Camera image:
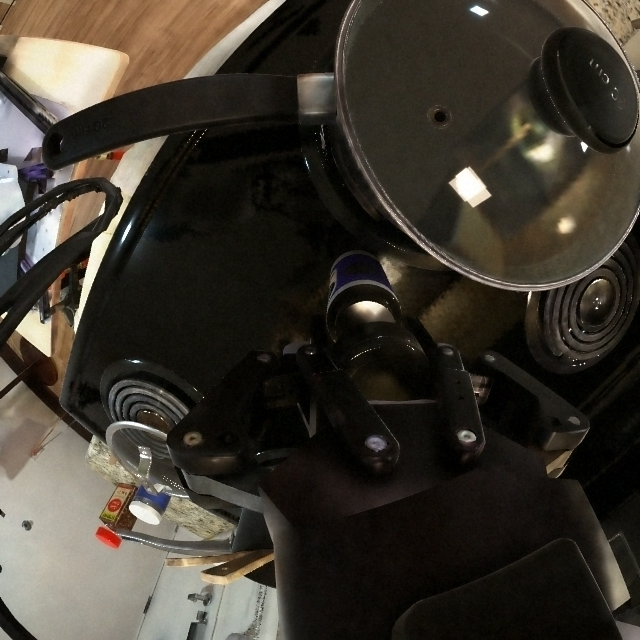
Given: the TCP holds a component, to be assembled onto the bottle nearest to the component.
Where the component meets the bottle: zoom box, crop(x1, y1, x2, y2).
crop(290, 280, 470, 460)
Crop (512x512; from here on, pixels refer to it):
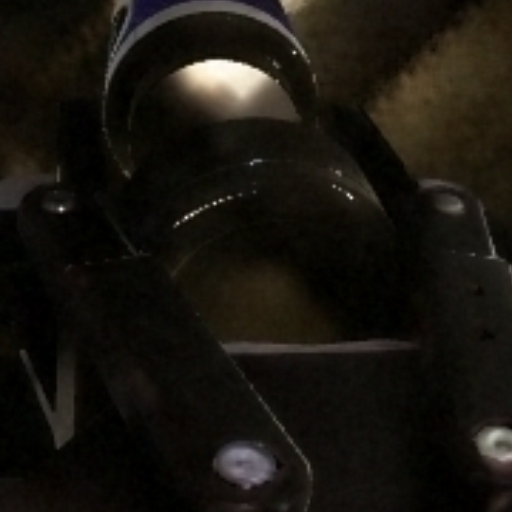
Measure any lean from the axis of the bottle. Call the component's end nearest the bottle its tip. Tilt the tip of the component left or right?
Right
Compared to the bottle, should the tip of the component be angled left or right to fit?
Right.
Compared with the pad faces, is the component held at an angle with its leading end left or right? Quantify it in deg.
left, 0.9°
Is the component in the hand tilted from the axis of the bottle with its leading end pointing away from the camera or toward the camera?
toward
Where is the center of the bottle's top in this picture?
(216, 141)
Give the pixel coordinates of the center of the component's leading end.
(240, 238)
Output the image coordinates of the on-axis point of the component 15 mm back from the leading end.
(259, 295)
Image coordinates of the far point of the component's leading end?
(254, 338)
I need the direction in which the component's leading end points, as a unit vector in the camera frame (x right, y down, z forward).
[-0.04, -0.45, 0.89]
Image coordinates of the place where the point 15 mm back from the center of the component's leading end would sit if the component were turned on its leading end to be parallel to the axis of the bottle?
(249, 293)
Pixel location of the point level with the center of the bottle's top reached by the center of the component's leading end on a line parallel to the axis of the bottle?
(224, 141)
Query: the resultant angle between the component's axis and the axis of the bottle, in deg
6.0°
